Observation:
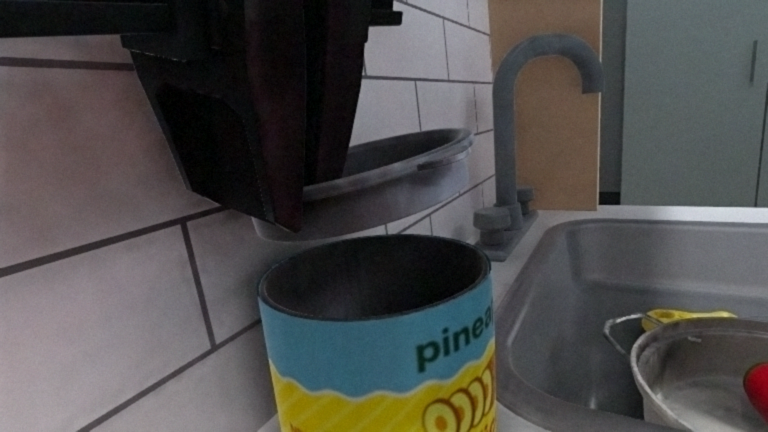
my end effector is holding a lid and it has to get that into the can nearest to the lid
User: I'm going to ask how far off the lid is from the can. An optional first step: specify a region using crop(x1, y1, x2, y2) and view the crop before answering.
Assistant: crop(180, 0, 610, 430)
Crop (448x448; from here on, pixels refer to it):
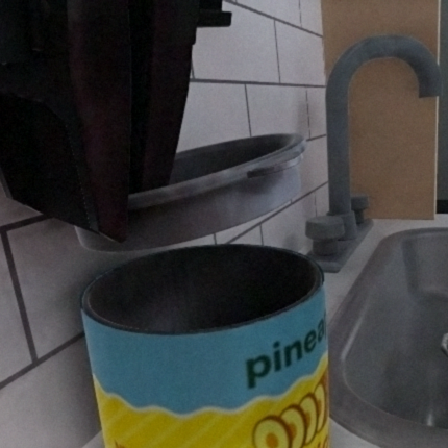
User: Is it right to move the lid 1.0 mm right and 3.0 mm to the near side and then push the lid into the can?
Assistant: No. Tilt the lid's top 8° right and 2° to the far side, pivoting on its bottom. Then make that move, and slide it straight in.
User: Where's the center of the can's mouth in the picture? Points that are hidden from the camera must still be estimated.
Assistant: (201, 277)
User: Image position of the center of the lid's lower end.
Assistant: (190, 208)
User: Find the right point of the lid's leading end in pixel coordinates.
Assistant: (298, 180)
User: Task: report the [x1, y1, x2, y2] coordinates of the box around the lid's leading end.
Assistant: [81, 176, 301, 253]
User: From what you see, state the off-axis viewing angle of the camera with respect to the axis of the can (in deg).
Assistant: 70°
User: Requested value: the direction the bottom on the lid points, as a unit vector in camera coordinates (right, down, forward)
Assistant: [0.24, 0.93, 0.27]
